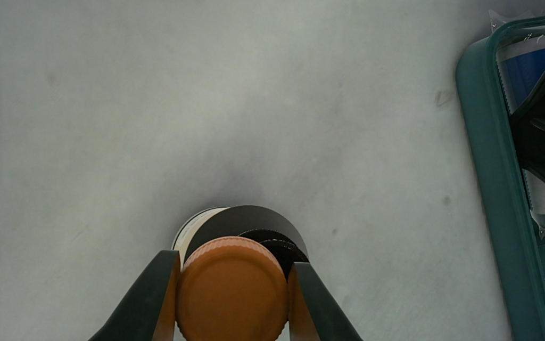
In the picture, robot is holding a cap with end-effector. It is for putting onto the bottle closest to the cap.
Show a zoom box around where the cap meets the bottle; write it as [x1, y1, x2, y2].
[80, 51, 370, 341]
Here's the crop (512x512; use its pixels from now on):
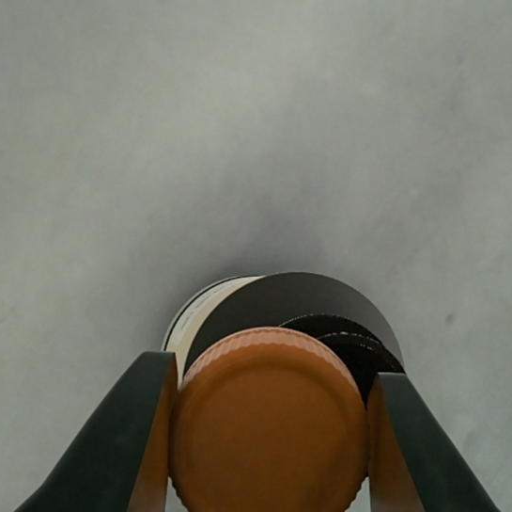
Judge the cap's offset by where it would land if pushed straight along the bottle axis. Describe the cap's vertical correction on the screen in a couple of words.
Move it up
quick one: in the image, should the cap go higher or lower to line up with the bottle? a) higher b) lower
a
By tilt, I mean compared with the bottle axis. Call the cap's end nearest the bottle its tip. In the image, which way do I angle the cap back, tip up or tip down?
Tip down
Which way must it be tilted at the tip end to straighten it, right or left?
left
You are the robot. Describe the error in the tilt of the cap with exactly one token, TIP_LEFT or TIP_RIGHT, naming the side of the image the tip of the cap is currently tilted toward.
TIP_RIGHT
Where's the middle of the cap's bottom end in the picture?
(268, 422)
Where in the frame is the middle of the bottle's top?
(344, 408)
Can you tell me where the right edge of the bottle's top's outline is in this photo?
(414, 405)
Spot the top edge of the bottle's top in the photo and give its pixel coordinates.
(344, 333)
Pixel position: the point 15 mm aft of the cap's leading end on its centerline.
(268, 445)
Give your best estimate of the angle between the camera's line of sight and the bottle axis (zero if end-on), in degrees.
17 degrees
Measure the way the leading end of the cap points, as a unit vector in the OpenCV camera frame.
[-0.08, 0.01, 1.00]
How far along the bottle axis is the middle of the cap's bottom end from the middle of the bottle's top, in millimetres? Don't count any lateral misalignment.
5.1 mm
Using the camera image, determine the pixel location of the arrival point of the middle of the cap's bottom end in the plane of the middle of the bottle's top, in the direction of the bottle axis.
(262, 417)
